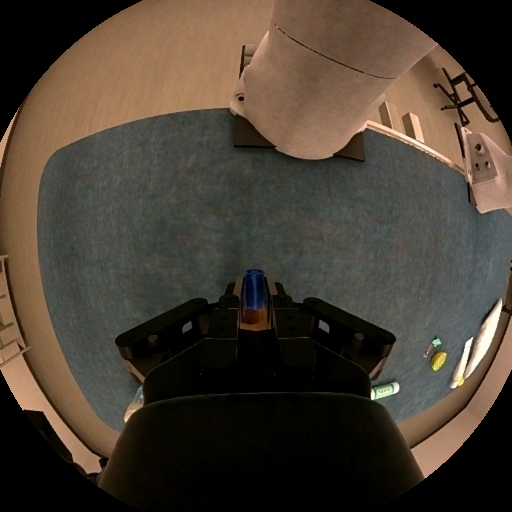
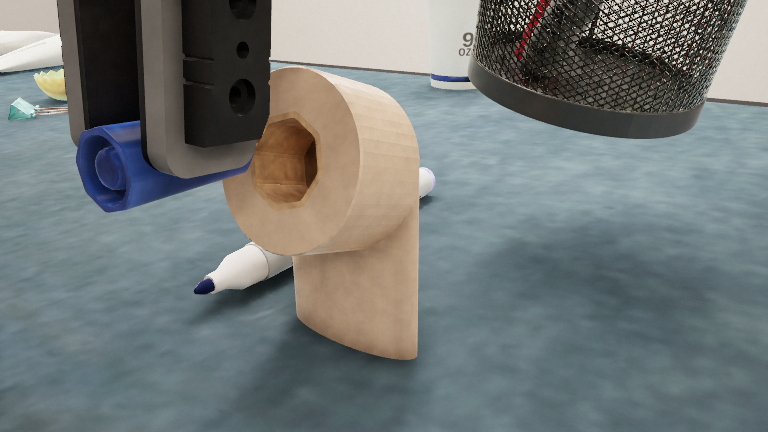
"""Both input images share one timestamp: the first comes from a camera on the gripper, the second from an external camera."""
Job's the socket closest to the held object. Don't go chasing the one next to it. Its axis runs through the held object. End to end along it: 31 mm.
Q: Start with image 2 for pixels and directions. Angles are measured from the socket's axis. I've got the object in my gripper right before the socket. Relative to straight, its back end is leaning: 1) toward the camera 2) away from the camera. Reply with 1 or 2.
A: 1

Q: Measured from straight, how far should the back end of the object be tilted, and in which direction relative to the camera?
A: 2°, away from the camera

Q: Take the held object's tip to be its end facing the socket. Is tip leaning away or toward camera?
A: away

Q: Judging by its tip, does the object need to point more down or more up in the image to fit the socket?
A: down

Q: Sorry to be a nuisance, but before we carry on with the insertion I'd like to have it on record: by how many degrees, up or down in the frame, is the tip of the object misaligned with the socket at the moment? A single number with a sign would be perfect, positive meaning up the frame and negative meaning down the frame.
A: +15°

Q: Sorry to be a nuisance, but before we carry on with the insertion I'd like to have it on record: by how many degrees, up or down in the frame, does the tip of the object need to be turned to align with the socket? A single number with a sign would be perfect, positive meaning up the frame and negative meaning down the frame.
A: -15°

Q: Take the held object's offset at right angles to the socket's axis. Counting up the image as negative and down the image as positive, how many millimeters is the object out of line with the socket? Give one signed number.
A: -3.0 mm

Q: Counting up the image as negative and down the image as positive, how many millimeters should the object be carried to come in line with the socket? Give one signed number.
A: +3.0 mm

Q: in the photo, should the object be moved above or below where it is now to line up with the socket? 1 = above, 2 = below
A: 2

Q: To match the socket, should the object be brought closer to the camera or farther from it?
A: Closer

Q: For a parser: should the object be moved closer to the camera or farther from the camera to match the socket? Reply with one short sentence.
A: It should be moved closer to the camera.

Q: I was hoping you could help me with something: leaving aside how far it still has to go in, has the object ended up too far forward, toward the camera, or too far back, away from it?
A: back
